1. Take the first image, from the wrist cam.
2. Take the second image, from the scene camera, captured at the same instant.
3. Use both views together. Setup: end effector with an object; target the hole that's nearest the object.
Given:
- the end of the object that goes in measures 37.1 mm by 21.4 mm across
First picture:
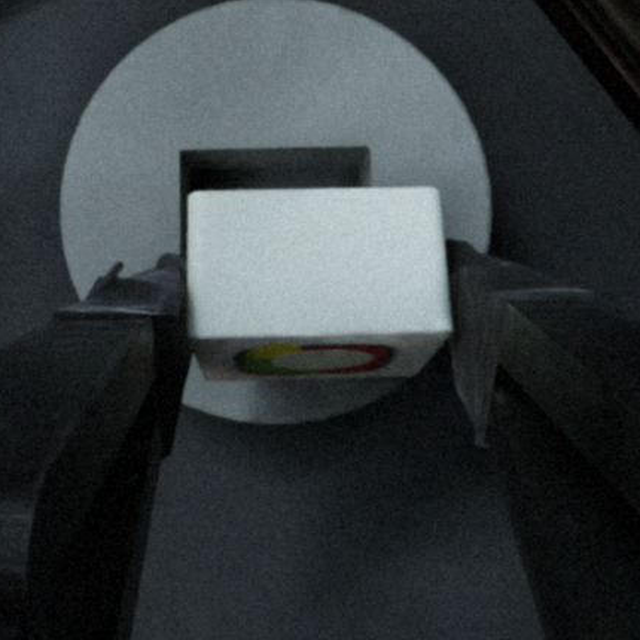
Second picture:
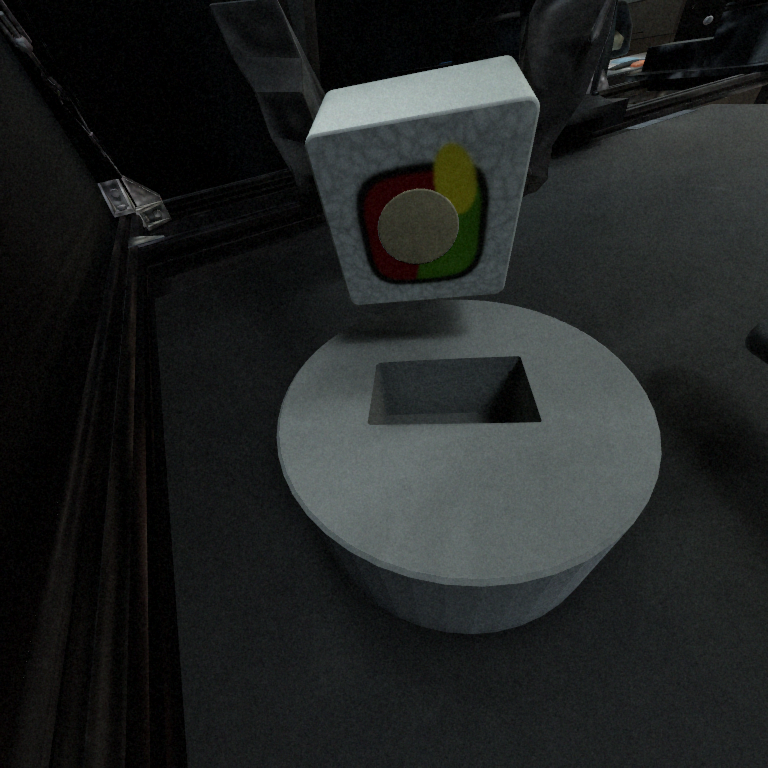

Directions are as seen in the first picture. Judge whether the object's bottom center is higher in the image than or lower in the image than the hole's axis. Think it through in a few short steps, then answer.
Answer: Bottom at (309, 320), hole at (276, 203)
Gap along the axis ≈ 18.9 mm
Pushed straight in, it lands at (304, 322)
Its miss has a component of 119.3 px toward the bottom of the picture
Scale that way ≈ 5.05 px/mm
Offset = 119.3 / 5.05 = 23.6 mm
So: Lower

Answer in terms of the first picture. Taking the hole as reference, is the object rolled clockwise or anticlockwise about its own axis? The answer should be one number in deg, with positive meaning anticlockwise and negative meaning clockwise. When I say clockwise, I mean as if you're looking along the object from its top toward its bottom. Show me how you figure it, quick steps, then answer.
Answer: Across its bottom, its midline runs from (205, 323) to (412, 318)
Matched to the hole, that would run from (205, 323) to (412, 318)
So it's rolled about 0°
So: 0

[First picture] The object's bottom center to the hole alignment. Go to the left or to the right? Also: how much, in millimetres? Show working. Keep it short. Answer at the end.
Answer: Bottom at (309, 320), hole at (276, 203)
Gap along the axis ≈ 18.9 mm
Pushed straight in, it lands at (304, 322)
Its miss has a component of 28.3 px to the right
Scale that way ≈ 5.06 px/mm
Offset = 28.3 / 5.06 = 5.6 mm
So: 5.6 mm left

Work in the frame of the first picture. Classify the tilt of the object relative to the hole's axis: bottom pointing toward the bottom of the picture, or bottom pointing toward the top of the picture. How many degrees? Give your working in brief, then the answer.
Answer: Bottom at (309, 320)
30 mm back along its center line: (318, 273)
If it were straight, that would be at (318, 317)
The difference has a component of 43.6 px toward the top of the picture
At about 6.87 px/mm, that's 43.6 / 6.87 = 6.3 mm
Its top leans asin(6.3 / 30) = 12° that way, so its bottom points toward the bottom of the picture
So: 12° down

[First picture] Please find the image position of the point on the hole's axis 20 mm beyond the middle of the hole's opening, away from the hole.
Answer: (277, 187)

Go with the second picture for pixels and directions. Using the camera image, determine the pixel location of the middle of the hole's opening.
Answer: (448, 388)

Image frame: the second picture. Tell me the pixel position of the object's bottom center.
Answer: (424, 273)

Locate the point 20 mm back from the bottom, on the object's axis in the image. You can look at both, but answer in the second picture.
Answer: (419, 195)

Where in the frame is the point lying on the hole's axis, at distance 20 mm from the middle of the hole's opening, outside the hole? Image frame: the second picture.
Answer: (448, 319)

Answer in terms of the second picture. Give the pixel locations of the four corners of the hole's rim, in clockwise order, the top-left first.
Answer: (376, 362), (520, 355), (542, 422), (367, 425)

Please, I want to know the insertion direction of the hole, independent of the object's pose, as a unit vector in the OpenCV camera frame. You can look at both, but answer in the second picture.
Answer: [0.13, 0.72, 0.68]

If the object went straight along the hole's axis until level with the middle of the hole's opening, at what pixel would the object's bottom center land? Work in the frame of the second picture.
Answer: (427, 333)

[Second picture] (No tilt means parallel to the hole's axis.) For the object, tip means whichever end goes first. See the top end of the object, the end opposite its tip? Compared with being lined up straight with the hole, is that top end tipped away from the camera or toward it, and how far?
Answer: Toward the camera, 12 degrees.
